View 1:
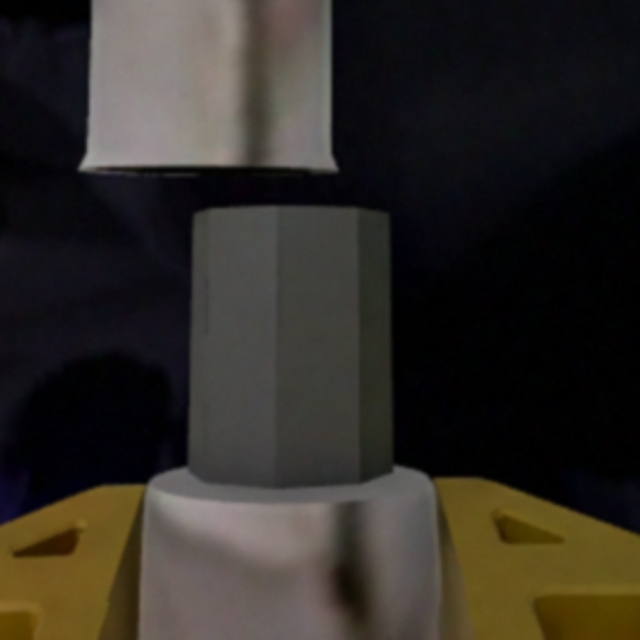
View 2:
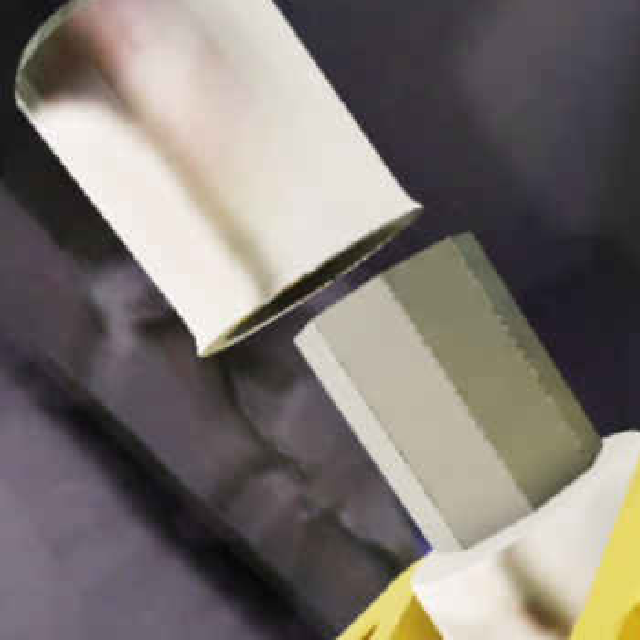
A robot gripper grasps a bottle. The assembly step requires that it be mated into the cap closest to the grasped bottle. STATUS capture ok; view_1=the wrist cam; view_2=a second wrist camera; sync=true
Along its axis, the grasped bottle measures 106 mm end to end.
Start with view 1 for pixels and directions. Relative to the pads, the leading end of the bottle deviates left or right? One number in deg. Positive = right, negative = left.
0
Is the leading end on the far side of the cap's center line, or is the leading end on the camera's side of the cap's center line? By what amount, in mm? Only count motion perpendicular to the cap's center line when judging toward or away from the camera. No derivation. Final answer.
2.1 mm to the camera's side
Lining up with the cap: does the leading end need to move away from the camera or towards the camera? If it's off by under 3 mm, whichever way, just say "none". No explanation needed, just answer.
none
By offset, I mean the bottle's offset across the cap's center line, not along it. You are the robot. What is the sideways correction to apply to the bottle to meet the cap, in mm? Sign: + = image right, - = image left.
-7.2 mm
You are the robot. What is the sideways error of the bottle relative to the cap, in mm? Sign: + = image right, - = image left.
+7.2 mm
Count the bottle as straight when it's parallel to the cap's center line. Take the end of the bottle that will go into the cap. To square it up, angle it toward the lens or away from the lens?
Toward the lens
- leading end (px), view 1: (290, 212)
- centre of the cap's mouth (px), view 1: (210, 171)
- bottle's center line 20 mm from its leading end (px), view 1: (291, 449)
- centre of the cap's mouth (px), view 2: (315, 281)
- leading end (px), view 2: (382, 284)
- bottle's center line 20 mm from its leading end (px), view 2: (510, 481)
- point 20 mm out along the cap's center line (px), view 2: (446, 460)
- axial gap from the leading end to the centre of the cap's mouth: 3.7 mm
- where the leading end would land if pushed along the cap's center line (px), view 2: (356, 247)
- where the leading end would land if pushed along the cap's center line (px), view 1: (290, 170)
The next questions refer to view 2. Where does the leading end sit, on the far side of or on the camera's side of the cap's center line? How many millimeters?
5.9 mm to the camera's side
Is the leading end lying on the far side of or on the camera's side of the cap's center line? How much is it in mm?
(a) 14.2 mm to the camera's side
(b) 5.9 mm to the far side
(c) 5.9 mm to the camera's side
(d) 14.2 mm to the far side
c
